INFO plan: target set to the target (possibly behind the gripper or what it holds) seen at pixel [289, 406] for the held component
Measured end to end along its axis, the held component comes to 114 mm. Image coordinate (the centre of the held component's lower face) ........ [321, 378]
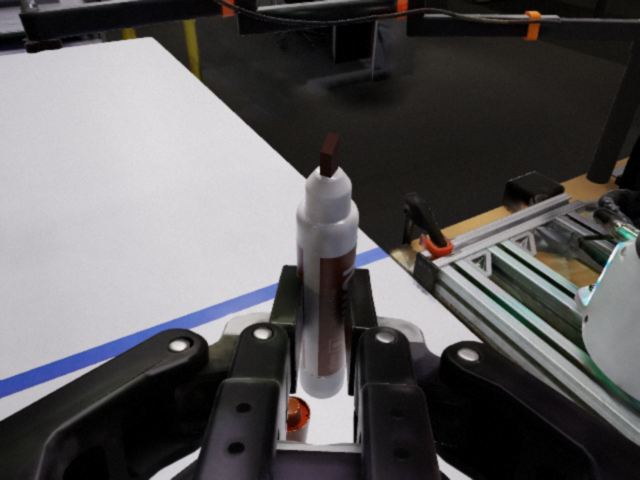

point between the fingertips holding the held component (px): [324, 295]
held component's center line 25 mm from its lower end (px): [323, 344]
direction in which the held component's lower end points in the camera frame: [-0.01, 0.70, 0.71]
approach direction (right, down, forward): [0.00, 0.80, 0.60]
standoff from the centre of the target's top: 30.7 mm
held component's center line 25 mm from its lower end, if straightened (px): [322, 336]
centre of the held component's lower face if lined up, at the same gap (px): [287, 362]

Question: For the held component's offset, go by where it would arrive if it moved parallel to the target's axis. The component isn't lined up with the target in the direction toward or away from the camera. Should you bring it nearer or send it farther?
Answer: Farther

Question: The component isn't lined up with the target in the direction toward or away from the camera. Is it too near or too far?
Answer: Too near

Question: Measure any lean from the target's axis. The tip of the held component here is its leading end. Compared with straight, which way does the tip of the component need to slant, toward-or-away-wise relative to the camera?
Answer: Toward the camera

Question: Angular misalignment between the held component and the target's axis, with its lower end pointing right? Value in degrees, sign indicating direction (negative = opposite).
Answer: 0
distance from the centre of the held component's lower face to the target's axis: 16.7 mm
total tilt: 9 degrees
